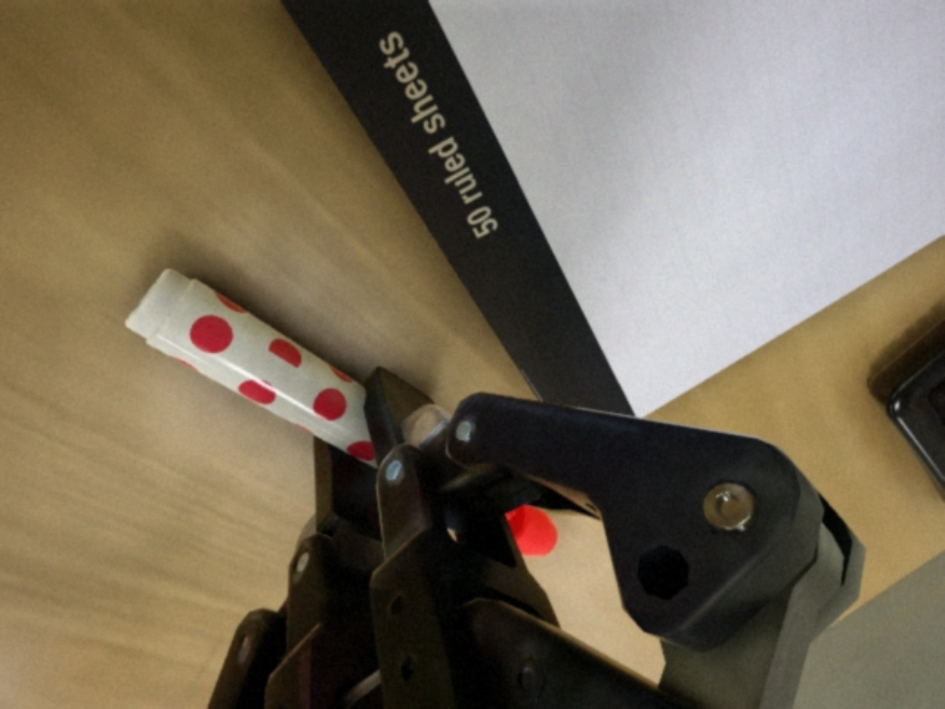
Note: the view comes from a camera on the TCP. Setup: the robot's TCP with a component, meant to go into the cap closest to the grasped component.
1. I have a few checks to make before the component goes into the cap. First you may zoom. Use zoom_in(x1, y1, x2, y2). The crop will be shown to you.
zoom_in(440, 450, 590, 600)
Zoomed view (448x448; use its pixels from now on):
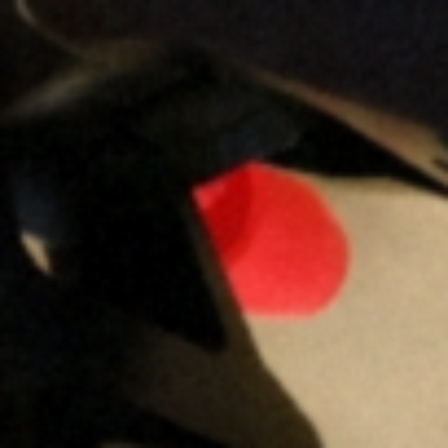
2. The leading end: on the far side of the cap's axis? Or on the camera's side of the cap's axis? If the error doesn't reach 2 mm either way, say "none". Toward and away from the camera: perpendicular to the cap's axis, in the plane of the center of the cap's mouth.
none
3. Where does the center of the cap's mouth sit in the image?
[206, 205]
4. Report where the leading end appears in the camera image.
[207, 184]
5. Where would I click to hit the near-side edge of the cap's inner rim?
[244, 228]
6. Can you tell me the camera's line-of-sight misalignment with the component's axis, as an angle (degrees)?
46°
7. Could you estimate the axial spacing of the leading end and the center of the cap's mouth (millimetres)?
2 mm
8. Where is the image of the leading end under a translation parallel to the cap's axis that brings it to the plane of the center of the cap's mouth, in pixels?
[218, 190]
